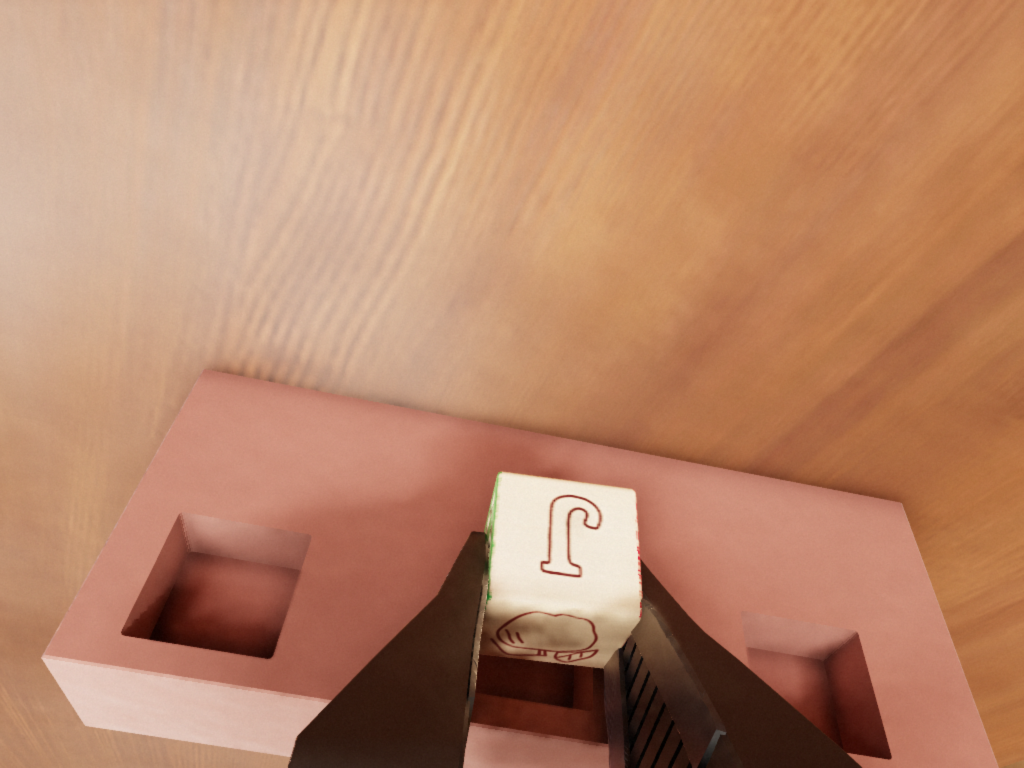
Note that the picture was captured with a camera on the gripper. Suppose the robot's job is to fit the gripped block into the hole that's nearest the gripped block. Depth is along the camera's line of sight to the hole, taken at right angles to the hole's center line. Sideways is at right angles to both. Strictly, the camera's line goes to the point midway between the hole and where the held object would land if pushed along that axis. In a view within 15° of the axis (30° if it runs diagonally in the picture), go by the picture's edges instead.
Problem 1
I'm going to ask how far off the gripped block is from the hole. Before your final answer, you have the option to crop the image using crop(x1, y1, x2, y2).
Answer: crop(340, 418, 690, 768)
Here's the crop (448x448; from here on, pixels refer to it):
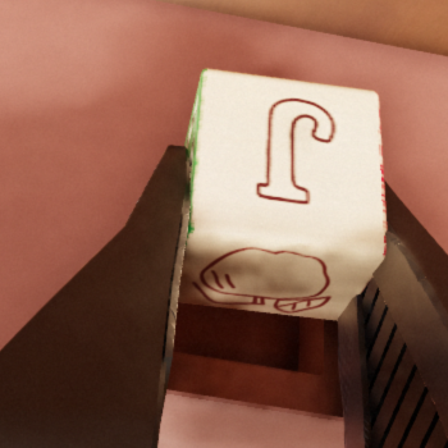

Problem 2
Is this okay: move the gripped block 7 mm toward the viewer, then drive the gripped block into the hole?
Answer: No. Tilt the gripped block's back end 4° away from the viewer, pivoting on its leading end. Then make that move, and push it straight in.

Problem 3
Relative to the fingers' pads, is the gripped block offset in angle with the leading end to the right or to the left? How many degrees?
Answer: 0°

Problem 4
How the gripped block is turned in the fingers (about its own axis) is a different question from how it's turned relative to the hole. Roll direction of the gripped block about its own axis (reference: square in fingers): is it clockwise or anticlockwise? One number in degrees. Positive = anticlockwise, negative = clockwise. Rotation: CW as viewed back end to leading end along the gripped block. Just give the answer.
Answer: +1

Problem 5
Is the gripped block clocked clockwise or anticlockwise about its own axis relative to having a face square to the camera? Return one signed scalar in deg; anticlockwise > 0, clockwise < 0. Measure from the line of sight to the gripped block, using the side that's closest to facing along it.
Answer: +19

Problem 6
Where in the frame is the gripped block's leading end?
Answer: [258, 232]

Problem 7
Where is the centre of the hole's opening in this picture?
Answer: [239, 274]

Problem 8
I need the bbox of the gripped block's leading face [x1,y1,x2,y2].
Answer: [167, 149, 342, 324]

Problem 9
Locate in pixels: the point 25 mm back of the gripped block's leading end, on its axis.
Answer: [285, 167]

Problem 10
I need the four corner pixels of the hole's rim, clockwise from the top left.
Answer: [164, 184], [324, 212], [323, 375], [141, 346]

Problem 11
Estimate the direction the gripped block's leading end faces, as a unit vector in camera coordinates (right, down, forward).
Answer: [-0.14, 0.64, 0.75]

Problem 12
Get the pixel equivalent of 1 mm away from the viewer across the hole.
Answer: 5.2

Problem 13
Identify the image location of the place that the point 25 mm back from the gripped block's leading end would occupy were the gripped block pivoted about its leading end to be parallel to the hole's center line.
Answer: [291, 159]

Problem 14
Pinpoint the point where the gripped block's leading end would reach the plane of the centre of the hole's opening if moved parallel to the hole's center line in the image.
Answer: [253, 242]
